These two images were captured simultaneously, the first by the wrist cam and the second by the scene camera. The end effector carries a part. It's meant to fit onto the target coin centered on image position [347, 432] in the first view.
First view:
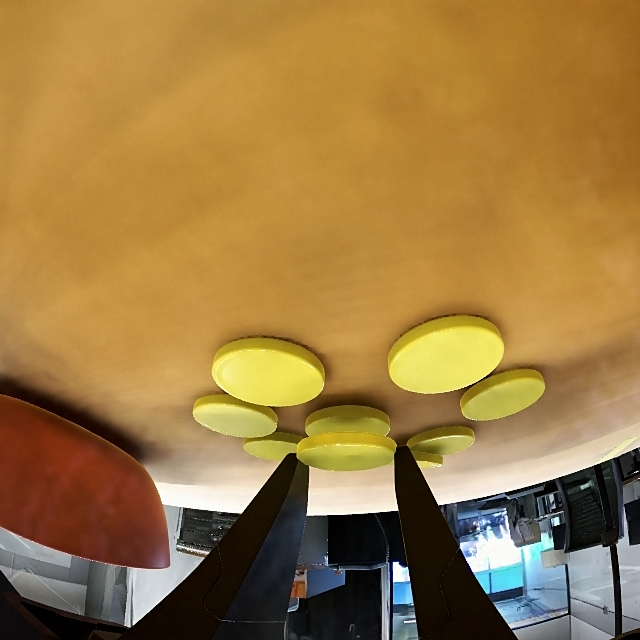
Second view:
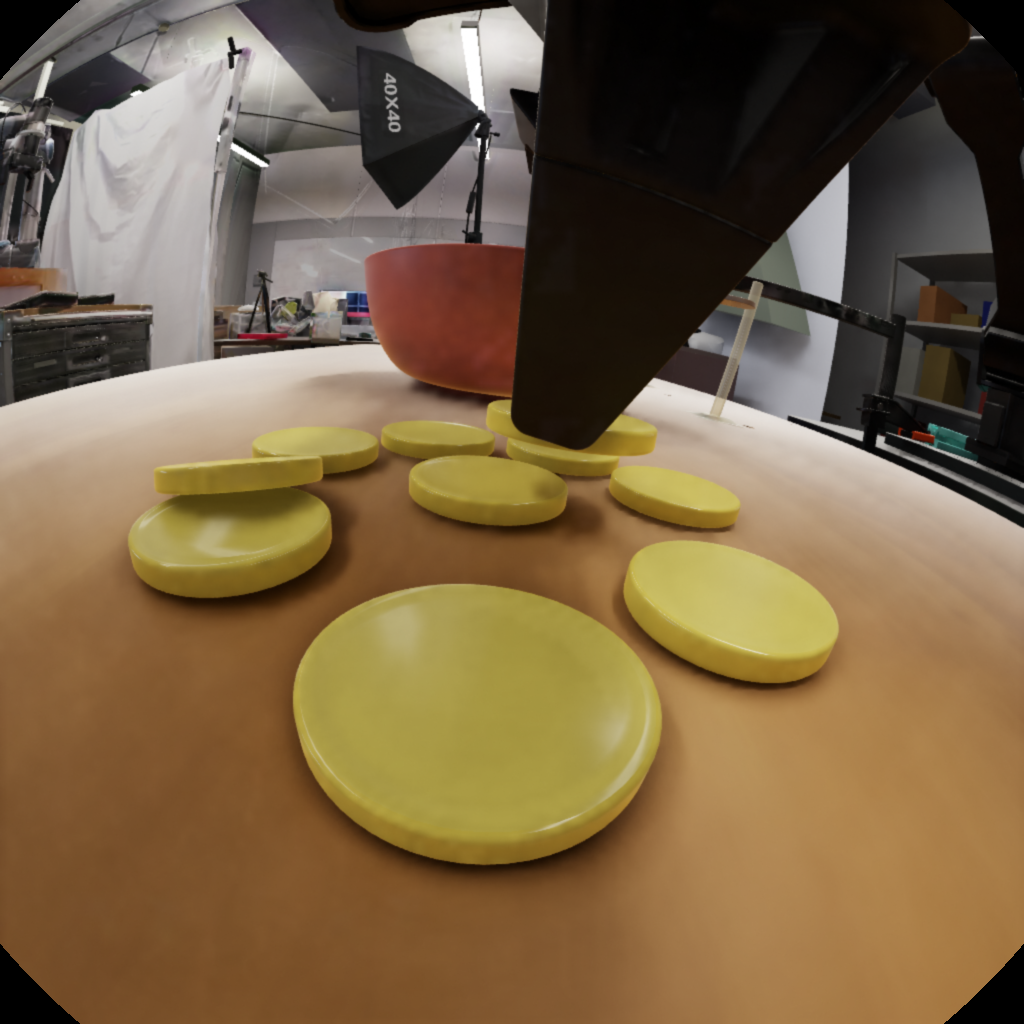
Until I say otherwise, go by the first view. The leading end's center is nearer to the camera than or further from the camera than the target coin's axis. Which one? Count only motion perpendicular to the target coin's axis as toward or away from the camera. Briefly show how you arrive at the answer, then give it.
The first view: leading end at (346, 447), target coin at (347, 432)
The second view: leading end at (570, 434), target coin at (489, 475)
Let g be the gap along the axis, d the offset away from the first view's camera, and s the offset to the right in the first view
s ≈ -0.3 mm
In the first view it looks 4.5 mm out along the axis: 0.94 g + 0.35 d = 4.5
In the second view it looks 12.6 mm across the axis (right is positive): -0.96 d - 0.29 s = 12.6
Solving: g = 9.6 mm, d = -13.0 mm
Answer: nearer
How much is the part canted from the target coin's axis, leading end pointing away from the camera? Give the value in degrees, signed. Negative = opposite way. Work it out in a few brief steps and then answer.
If it were straight, the part would be seen about 72° from end-on
It's seen about 72° from end-on
Its tail end leans 72 - 72 = 0°
Answer: 0
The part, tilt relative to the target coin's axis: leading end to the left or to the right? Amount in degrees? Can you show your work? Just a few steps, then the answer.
Leading end at (346, 447)
10 mm back along its center line: (346, 481)
If it were straight, that would be at (347, 481)
The difference has a component of 0.5 px to the left
At about 3.66 px/mm, that's 0.5 / 3.66 = 0.1 mm
Its tail end leans asin(0.1 / 10) = 1° that way, so its leading end points to the right
Answer: right, 1°
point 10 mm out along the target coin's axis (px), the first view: (347, 460)
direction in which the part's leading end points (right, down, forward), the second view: [-0.12, 0.93, 0.34]
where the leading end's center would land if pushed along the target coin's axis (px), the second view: (561, 489)
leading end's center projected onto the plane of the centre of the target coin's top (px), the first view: (346, 417)
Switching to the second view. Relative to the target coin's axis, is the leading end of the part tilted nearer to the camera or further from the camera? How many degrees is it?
nearer, 1°
